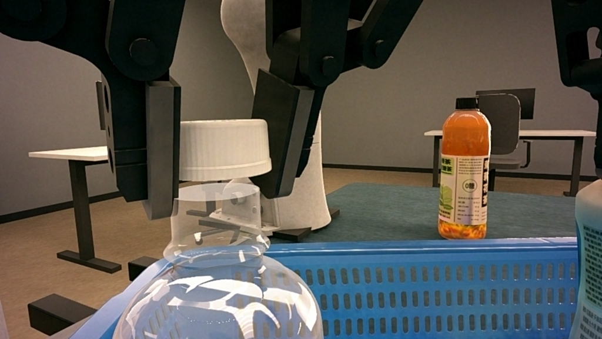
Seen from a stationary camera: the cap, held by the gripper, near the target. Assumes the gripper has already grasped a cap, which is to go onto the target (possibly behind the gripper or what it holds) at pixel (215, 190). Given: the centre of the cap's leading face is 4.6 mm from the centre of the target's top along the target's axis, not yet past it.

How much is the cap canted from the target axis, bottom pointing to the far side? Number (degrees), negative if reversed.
1
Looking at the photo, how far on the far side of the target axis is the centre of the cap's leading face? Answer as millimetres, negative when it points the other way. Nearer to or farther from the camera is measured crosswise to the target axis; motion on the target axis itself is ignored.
6.3
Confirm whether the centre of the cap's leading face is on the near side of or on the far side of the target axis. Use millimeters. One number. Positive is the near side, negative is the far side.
-6.3
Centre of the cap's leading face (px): [220, 171]
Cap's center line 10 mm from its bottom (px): [218, 137]
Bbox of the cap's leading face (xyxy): [166, 163, 271, 181]
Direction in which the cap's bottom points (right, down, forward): [0.03, 0.99, 0.16]
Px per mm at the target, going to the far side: 0.7
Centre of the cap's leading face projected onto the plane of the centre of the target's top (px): [221, 186]
